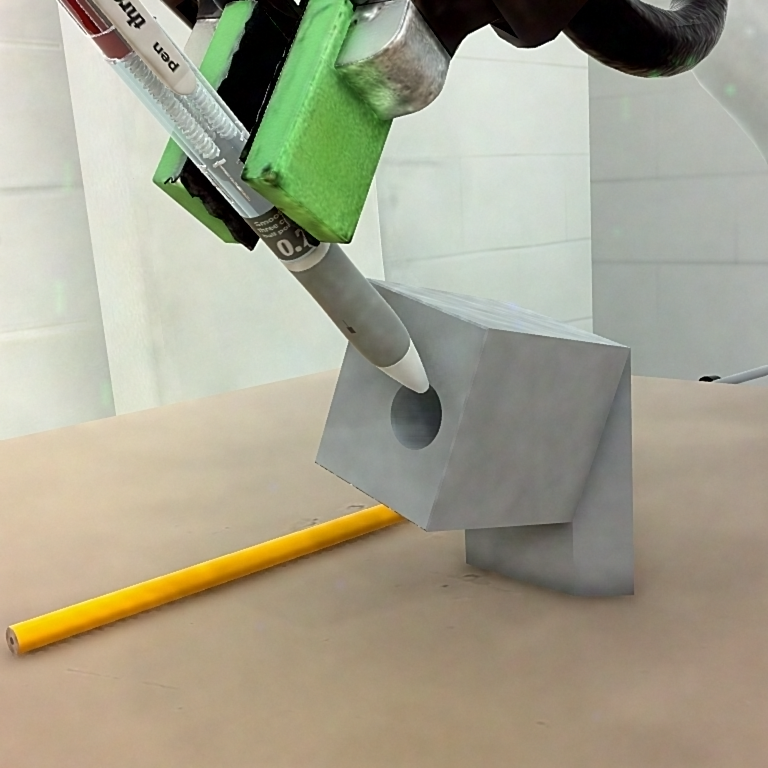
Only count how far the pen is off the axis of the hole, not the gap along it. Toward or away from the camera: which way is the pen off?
Toward the camera
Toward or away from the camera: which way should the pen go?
Away from the camera
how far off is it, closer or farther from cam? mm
closer, 3.9 mm
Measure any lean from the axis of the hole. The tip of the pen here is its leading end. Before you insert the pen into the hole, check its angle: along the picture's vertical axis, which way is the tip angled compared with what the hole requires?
Down
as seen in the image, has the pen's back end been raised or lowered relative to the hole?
it's been raised.
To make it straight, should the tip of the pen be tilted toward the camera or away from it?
The tip should be tilted 10° toward the camera.
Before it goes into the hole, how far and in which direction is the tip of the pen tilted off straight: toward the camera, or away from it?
10° away from the camera
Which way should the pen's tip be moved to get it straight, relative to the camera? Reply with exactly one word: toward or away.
toward
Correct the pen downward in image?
Yes
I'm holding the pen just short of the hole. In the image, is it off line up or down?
up
